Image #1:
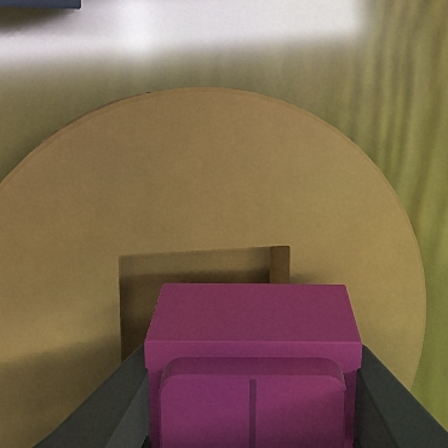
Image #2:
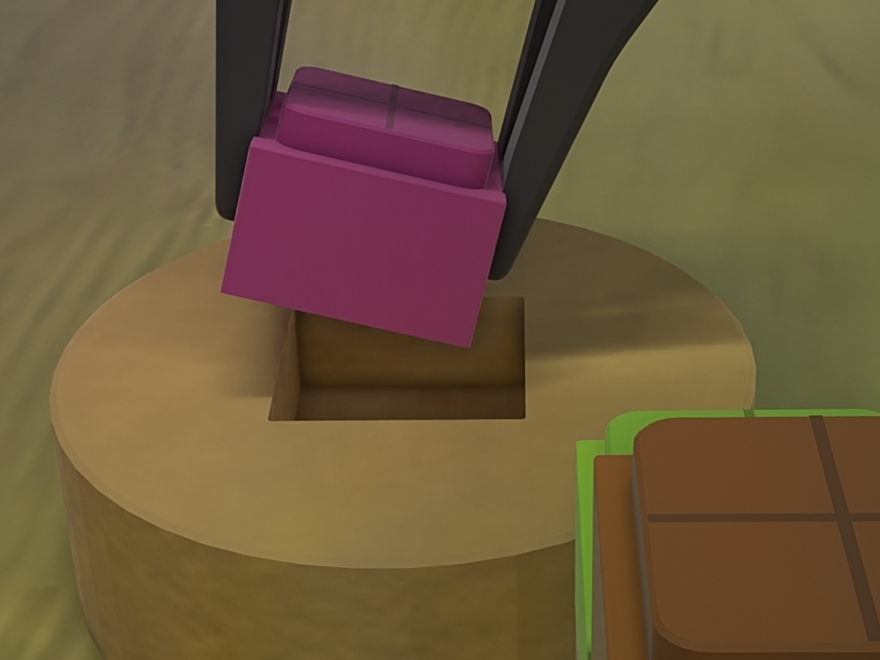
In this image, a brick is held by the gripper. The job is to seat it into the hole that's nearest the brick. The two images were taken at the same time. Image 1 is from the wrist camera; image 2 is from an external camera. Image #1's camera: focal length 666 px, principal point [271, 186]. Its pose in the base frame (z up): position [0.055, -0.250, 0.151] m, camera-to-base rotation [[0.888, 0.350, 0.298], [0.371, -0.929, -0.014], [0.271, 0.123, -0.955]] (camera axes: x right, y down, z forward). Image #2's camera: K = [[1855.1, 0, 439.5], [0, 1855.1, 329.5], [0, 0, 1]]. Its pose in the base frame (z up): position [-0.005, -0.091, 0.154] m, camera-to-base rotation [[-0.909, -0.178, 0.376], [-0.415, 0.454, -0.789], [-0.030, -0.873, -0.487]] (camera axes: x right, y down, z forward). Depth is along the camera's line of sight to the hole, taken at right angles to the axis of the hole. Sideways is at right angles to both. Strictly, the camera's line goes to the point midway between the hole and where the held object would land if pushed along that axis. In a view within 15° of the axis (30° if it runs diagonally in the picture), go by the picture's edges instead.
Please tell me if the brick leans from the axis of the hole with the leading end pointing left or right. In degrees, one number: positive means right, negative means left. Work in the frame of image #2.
-15

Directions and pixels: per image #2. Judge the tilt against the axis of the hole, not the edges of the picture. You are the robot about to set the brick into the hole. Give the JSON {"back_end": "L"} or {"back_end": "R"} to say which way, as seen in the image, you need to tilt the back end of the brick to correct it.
{"back_end": "L"}

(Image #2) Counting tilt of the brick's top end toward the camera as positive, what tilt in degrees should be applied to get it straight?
9°

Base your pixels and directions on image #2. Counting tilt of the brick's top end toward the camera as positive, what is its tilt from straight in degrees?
-9°

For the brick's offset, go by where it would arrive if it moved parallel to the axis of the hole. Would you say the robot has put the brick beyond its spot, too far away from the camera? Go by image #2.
Yes

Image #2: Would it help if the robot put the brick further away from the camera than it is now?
No

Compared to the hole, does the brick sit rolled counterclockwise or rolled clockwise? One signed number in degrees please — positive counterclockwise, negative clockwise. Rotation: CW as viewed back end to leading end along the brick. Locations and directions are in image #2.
1

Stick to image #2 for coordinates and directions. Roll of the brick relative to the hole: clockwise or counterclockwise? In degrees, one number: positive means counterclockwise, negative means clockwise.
1

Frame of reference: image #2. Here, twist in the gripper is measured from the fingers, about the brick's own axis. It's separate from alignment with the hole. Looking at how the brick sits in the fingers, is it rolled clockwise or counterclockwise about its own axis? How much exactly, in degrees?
0°
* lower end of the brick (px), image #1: [253, 364]
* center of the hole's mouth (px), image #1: [208, 333]
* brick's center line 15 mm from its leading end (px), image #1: [252, 416]
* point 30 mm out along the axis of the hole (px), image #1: [244, 401]
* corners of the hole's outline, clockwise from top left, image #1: [118, 255], [290, 245], [289, 404], [123, 425]
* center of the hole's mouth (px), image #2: [402, 355]
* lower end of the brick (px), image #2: [352, 281]
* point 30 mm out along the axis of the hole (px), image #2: [393, 148]
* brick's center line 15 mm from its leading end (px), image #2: [376, 174]
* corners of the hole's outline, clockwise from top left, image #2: [293, 299], [524, 296], [525, 419], [267, 421]
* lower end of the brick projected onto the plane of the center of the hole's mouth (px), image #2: [355, 344]
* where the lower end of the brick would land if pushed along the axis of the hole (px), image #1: [241, 345]
